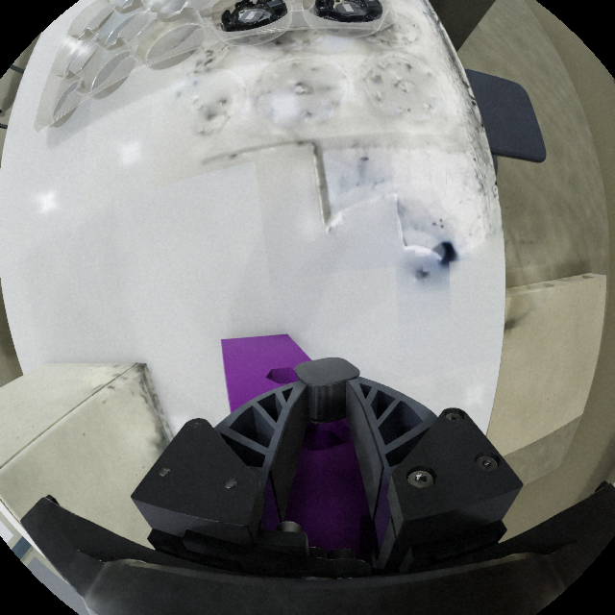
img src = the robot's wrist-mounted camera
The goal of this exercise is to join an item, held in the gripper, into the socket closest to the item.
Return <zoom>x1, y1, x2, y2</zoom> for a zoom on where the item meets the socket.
<zoom>280, 340, 420, 480</zoom>
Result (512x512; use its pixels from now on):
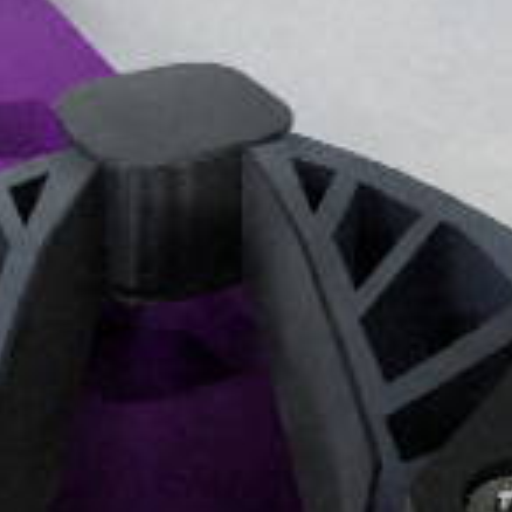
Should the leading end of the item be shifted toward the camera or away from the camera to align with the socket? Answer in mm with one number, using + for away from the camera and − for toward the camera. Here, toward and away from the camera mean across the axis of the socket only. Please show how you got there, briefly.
Leading end at (174, 246), socket at (149, 328)
Gap along the axis ≈ 12.2 mm
Pushed straight in, it lands at (170, 317)
Its miss has a component of 12.2 px away from the camera
Scale that way ≈ 4.34 px/mm
Offset = 12.2 / 4.34 = 2.8 mm
Final answer: -2.8
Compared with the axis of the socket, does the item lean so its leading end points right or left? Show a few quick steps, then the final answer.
Leading end at (174, 246)
20 mm back along its center line: (170, 113)
If it were straight, that would be at (182, 114)
The difference has a component of 11.6 px left
At about 7.98 px/mm, that's 11.6 / 7.98 = 1.5 mm
Its tail end leans asin(1.5 / 20) = 4° that way, so its leading end points right
Final answer: right
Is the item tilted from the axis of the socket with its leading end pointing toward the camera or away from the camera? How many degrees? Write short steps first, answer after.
Leading end at (174, 246)
20 mm back along its center line: (170, 113)
If it were straight, that would be at (182, 114)
The difference has a component of 1.1 px away from the camera
At about 3.46 px/mm, that's 1.1 / 3.46 = 0.3 mm
Its tail end leans asin(0.3 / 20) = 1° that way, so its leading end points toward the camera
Final answer: toward, 1°
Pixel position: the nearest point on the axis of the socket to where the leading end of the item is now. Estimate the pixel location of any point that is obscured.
(152, 257)
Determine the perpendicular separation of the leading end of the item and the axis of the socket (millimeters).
4.0 mm
